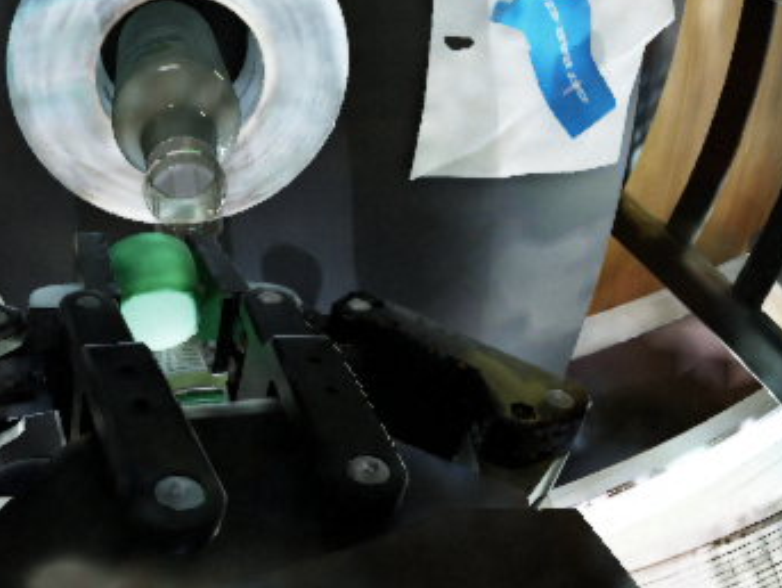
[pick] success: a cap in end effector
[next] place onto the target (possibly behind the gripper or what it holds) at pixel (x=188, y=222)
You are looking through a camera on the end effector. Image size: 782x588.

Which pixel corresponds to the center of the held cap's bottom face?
(145, 268)
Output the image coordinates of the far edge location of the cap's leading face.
(147, 300)
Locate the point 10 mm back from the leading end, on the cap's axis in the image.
(150, 295)
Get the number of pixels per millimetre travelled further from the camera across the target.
3.0
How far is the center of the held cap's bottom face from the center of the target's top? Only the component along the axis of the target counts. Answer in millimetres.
14.9 mm
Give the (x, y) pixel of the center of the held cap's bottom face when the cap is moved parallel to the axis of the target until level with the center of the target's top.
(145, 235)
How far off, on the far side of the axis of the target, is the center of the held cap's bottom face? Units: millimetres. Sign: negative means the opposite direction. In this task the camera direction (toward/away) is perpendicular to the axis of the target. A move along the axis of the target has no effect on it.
3.5
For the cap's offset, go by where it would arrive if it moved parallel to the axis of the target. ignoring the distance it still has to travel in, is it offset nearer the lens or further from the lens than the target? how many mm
further from the lens, 3.5 mm
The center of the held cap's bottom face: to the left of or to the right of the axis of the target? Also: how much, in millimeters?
12.1 mm left
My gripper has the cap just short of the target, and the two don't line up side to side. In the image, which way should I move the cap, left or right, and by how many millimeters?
Right, 12.1 mm
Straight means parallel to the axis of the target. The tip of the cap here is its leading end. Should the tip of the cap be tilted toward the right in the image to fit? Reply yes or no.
yes
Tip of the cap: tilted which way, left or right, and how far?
7.5° to the left
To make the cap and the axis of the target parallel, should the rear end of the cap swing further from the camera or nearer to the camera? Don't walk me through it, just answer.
Nearer
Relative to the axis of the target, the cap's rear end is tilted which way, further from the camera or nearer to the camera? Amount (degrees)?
7.5° further
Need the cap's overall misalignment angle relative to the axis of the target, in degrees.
10.6
